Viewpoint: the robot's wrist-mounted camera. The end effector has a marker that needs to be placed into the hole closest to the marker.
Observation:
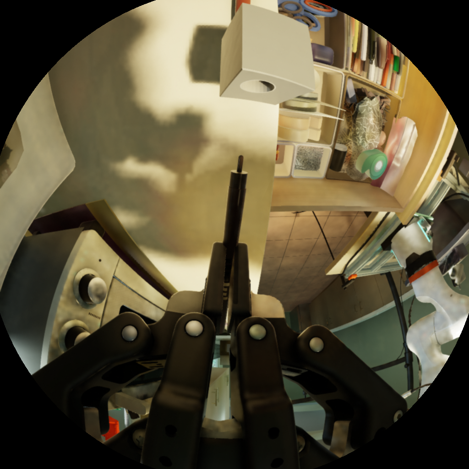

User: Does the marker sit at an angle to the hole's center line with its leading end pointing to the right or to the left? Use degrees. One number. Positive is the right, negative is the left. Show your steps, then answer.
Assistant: Leading end at [241, 155]
50 mm back along its center line: [228, 261]
If it were straight, that would be at [238, 269]
The difference has a component of 11.0 px to the left
At about 2.07 px/mm, that's 11.0 / 2.07 = 5.3 mm
Its tail end leans asin(5.3 / 50) = 6° that way, so its leading end points to the right
Final answer: 6
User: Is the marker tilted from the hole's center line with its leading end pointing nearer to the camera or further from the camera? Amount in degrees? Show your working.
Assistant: Leading end at [241, 155]
50 mm back along its center line: [228, 261]
If it were straight, that would be at [238, 269]
The difference has a component of 6.2 px further from the camera
At about 1.23 px/mm, that's 6.2 / 1.23 = 5.0 mm
Its tail end leans asin(5.0 / 50) = 6° that way, so its leading end points nearer to the camera
Final answer: Nearer, 6 degrees
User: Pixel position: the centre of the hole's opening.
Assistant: [257, 86]
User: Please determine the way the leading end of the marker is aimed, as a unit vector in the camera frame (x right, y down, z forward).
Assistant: [0.11, -0.84, -0.53]
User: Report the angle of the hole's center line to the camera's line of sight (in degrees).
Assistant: 66 degrees
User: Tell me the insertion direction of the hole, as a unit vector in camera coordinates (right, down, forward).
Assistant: [0.02, -0.90, -0.44]
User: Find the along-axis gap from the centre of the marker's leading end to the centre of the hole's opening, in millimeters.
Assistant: 27.5 mm
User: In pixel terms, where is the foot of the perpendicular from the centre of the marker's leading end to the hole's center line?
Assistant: [256, 155]
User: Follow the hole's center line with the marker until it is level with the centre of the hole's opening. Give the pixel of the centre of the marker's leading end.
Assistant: [242, 86]
